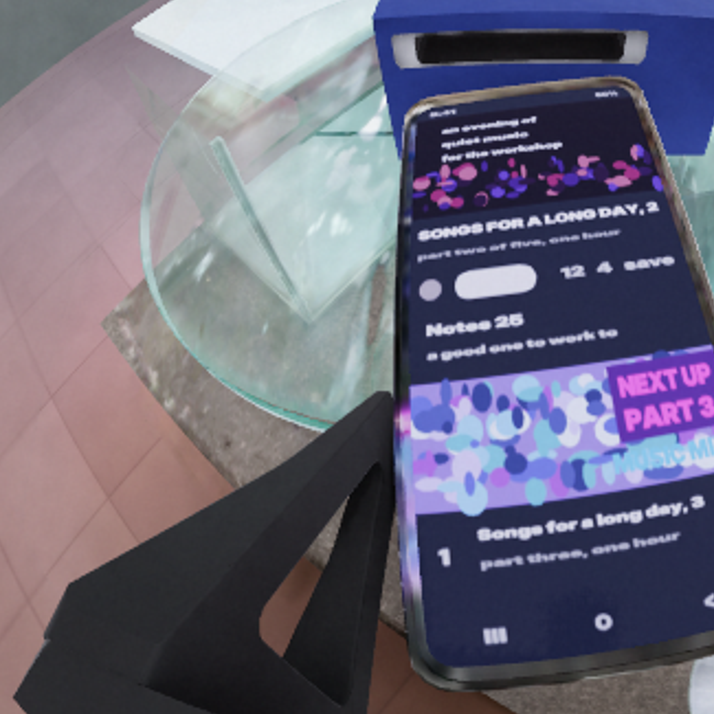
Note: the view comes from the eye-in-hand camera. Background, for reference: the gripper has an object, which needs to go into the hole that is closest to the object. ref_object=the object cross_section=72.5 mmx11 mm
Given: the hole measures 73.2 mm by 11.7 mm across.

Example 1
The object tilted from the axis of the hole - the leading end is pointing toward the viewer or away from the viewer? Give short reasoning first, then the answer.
Leading end at [522, 97]
50 mm back along its center line: [539, 219]
If it were straight, that would be at [527, 215]
The difference has a component of 5.1 px away from the viewer
At about 2.61 px/mm, that's 5.1 / 2.61 = 2.0 mm
Its rear end leans asin(2.0 / 50) = 2° that way, so its leading end points toward the viewer
Final answer: Toward

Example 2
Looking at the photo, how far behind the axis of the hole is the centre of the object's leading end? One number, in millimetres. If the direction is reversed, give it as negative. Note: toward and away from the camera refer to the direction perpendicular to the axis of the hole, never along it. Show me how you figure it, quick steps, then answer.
Leading end at [522, 97], hole at [520, 46]
Gap along the axis ≈ 26.7 mm
Pushed straight in, it lands at [520, 52]
Its miss has a component of 6.1 px away from the viewer
Scale that way ≈ 2.4 px/mm
Offset = 6.1 / 2.4 = 2.5 mm
Final answer: 2.5

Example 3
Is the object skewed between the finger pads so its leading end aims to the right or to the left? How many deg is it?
Left, 8 degrees

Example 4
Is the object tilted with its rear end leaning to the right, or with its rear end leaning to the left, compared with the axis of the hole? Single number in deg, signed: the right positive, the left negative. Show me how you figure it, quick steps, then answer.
Leading end at [522, 97]
50 mm back along its center line: [539, 219]
If it were straight, that would be at [527, 215]
The difference has a component of 12.0 px to the right
At about 3.95 px/mm, that's 12.0 / 3.95 = 3.0 mm
Its rear end leans asin(3.0 / 50) = 3° that way, so its leading end points to the left
Final answer: 3

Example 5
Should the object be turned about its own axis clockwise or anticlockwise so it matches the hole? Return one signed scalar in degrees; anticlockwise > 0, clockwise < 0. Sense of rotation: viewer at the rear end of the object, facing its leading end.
-4

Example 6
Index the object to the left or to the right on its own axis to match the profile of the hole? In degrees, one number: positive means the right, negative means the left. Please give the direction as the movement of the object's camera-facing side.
4
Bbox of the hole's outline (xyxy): [413, 33, 626, 64]
